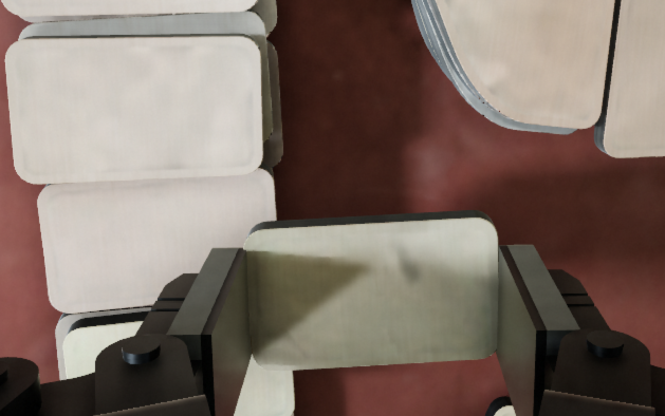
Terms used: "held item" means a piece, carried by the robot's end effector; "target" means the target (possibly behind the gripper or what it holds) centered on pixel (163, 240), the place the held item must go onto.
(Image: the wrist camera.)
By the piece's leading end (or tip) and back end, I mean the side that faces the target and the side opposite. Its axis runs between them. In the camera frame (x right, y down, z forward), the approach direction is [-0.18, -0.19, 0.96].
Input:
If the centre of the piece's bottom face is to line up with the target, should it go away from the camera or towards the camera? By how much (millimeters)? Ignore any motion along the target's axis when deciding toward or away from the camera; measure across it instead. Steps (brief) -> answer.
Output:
Leading end at [373, 285], target at [163, 240]
Gap along the axis ≈ 20.9 mm
Pushed straight on, it lands at [358, 244]
Its miss has a component of 24.3 px away from the camera
Scale that way ≈ 4.38 px/mm
Offset = 24.3 / 4.38 = 5.5 mm
=> Towards, 5.5 mm

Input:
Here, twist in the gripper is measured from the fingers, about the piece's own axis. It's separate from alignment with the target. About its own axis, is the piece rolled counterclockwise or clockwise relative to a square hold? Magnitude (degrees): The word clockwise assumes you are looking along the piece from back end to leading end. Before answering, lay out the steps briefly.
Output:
Across its leading end, its midline runs from [250, 292] to [495, 278]
Square in the fingers, that would run from [250, 286] to [495, 283]
So it's rolled about 3° counterclockwise
=> Counterclockwise, 3°

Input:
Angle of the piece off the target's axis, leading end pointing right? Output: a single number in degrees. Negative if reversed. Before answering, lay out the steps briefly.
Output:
Leading end at [373, 285]
10 mm back along its center line: [374, 308]
If it were straight, that would be at [382, 308]
The difference has a component of 8.2 px left
At about 5.44 px/mm, that's 8.2 / 5.44 = 1.5 mm
Its back end leans asin(1.5 / 10) = 9° that way, so its leading end points right
=> 9

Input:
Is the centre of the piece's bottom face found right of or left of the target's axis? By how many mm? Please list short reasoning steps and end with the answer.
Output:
Leading end at [373, 285], target at [163, 240]
Gap along the axis ≈ 20.9 mm
Pushed straight on, it lands at [358, 244]
Its miss has a component of 194.1 px right
Scale that way ≈ 4.72 px/mm
Offset = 194.1 / 4.72 = 41.1 mm
=> Right, 41.1 mm

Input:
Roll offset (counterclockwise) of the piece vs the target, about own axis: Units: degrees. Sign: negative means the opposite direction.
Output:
1

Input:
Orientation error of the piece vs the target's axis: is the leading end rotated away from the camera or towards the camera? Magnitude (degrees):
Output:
Away, 1°

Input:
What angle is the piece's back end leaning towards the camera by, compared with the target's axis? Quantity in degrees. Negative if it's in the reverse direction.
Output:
1

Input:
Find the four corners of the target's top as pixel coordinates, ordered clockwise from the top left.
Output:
[33, 184], [274, 163], [283, 291], [50, 317]

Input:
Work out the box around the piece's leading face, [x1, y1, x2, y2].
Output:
[245, 208, 497, 360]

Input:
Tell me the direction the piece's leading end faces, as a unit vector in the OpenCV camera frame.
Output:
[-0.03, -0.17, 0.98]

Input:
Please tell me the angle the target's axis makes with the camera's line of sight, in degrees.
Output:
22°

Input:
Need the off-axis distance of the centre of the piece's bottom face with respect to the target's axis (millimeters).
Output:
41.5 mm
